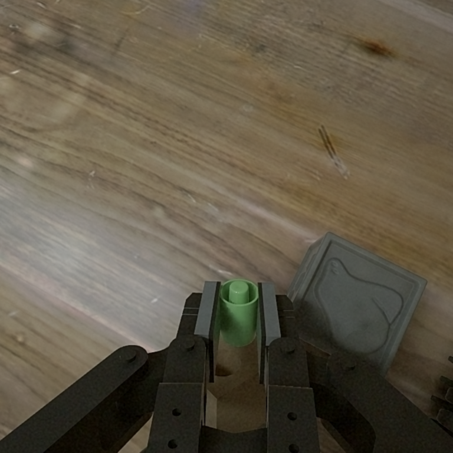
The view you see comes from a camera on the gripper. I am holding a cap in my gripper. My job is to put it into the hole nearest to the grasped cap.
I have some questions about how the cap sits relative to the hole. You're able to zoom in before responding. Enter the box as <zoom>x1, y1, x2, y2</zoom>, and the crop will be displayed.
<zoom>160, 250, 340, 430</zoom>
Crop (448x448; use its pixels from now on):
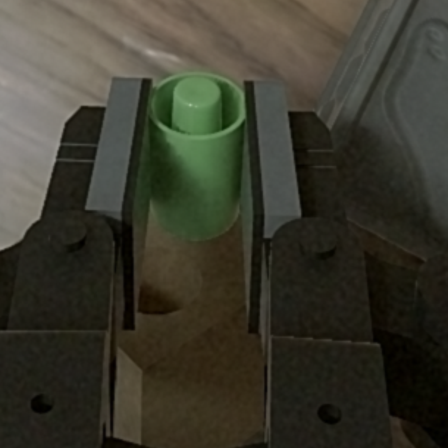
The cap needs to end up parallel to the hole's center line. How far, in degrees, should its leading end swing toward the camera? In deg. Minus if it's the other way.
7
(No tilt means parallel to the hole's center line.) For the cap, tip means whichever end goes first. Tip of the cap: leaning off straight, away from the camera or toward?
Away
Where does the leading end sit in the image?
(195, 207)
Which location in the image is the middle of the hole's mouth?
(154, 279)
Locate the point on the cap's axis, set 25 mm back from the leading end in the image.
(197, 99)
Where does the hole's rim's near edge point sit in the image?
(152, 314)
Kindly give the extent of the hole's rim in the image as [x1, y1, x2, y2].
[107, 246, 202, 314]
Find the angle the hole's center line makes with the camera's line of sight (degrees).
47°
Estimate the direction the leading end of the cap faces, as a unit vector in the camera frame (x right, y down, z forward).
[0.00, 0.85, 0.53]
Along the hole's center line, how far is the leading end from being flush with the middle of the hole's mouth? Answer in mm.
16.8 mm
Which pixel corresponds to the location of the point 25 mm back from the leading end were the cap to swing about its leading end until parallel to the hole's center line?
(199, 87)
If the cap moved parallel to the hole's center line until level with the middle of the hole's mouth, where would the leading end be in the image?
(192, 280)
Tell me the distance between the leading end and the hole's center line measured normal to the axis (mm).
7.0 mm
